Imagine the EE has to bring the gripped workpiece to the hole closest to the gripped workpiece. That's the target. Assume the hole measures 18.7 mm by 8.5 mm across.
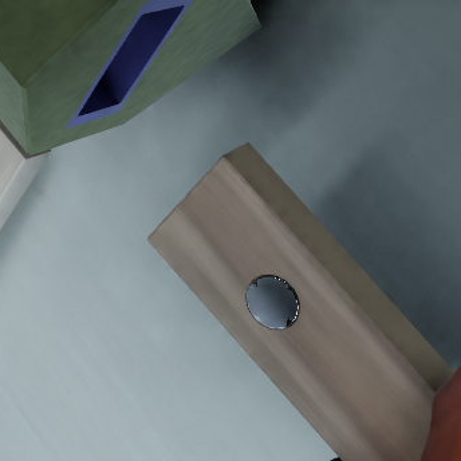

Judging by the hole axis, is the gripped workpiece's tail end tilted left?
No

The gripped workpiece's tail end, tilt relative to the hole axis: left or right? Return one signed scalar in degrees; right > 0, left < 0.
+2

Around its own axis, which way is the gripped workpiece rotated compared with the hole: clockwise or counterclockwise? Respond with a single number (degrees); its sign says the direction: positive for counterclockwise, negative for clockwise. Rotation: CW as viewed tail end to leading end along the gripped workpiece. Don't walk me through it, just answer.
-7

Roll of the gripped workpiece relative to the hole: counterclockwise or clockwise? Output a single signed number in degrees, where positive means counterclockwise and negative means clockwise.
-7

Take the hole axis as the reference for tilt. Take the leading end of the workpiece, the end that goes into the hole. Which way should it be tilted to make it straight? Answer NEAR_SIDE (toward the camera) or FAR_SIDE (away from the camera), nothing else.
FAR_SIDE

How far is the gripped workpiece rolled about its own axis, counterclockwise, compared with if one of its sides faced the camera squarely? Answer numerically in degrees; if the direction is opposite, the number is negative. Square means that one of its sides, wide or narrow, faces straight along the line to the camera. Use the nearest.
+33

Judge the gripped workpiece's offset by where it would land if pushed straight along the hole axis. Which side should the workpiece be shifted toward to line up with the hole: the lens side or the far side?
the lens side

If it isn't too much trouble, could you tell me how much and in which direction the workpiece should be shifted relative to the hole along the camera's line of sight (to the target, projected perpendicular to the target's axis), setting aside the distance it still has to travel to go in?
6.4 mm toward the camera

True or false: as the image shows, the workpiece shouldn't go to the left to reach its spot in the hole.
True

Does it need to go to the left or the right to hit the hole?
right
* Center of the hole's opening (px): (129, 62)
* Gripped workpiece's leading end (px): (195, 190)
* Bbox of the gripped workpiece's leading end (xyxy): [144, 140, 248, 238]
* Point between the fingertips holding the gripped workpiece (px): (447, 456)
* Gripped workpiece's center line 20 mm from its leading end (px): (297, 304)
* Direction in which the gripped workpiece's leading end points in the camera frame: [-0.67, -0.75, 0.05]

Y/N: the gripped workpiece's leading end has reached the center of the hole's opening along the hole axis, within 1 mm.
No
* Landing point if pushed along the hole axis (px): (117, 96)
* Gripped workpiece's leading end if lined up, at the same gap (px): (212, 160)
